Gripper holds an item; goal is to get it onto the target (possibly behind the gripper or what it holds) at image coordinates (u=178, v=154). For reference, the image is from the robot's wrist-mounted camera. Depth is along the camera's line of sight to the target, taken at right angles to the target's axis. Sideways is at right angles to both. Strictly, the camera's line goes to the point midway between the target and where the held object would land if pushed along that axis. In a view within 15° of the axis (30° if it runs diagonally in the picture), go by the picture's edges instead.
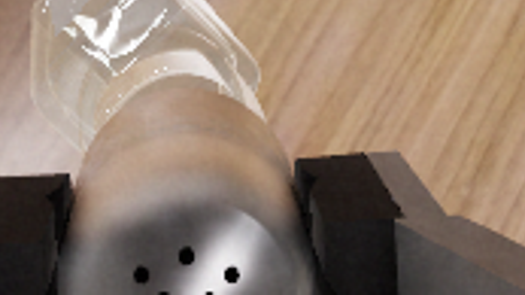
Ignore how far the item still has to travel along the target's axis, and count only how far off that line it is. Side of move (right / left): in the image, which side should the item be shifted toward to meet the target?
Right

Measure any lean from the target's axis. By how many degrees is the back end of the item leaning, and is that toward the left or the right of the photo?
12°, toward the left.

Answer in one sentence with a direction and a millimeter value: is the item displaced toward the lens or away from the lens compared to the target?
It is displaced 3.3 mm away from the lens.

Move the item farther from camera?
No

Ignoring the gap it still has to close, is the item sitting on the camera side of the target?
No
